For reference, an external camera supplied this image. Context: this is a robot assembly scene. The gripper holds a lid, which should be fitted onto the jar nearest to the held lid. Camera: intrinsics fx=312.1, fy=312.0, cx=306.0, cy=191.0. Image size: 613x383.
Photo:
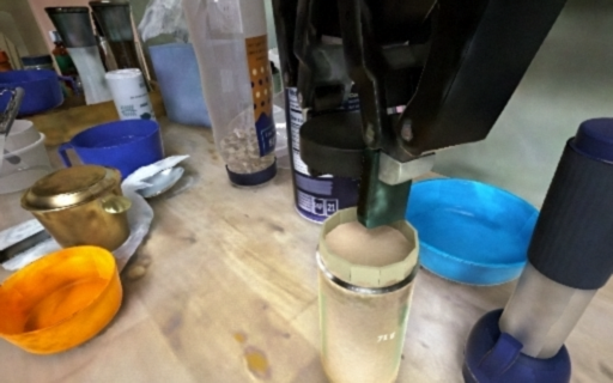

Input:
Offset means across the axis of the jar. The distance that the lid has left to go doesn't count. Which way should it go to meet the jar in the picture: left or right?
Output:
Right

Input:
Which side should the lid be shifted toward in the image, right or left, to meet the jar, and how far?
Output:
Right, 10 mm

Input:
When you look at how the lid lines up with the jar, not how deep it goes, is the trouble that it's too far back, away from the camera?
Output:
Yes

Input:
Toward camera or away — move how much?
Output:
27 mm toward the camera.

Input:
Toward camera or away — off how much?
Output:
27 mm away from the camera.
